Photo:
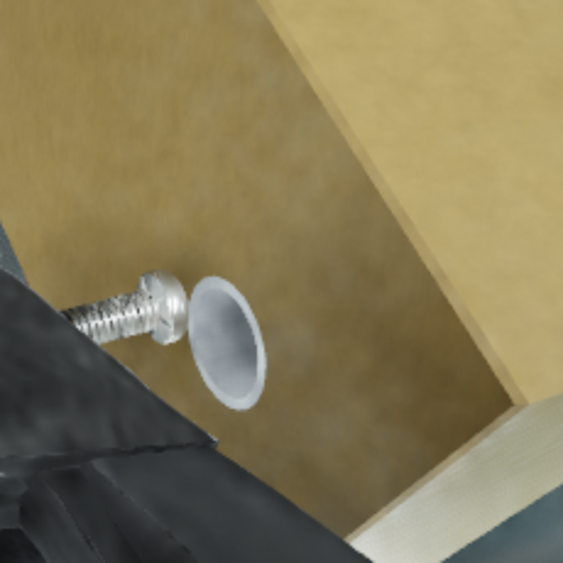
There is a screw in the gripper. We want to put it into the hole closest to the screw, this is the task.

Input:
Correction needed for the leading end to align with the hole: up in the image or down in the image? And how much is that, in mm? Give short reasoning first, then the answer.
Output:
Leading end at [179, 301], hole at [224, 343]
Gap along the axis ≈ 7.9 mm
Pushed straight in, it lands at [250, 283]
Its miss has a component of 51.3 px up in the image
Scale that way ≈ 10.09 px/mm
Offset = 51.3 / 10.09 = 5.1 mm
Final answer: 5.1 mm down
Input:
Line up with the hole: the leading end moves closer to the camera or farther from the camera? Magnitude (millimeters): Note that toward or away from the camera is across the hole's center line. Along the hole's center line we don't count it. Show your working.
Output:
Leading end at [179, 301], hole at [224, 343]
Gap along the axis ≈ 7.9 mm
Pushed straight in, it lands at [250, 283]
Its miss has a component of 40.3 px closer to the camera
Scale that way ≈ 5.33 px/mm
Offset = 40.3 / 5.33 = 7.6 mm
Final answer: 7.6 mm farther
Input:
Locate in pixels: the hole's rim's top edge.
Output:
[209, 288]
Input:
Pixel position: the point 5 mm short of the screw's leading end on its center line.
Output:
[131, 314]
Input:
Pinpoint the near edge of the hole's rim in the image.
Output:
[254, 336]
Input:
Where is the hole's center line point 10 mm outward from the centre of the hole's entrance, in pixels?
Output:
[139, 366]
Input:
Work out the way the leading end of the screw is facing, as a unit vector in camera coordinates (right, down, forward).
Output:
[0.92, -0.24, 0.30]
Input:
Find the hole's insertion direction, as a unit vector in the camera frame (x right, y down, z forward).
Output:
[0.90, -0.22, 0.37]
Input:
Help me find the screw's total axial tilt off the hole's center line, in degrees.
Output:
4
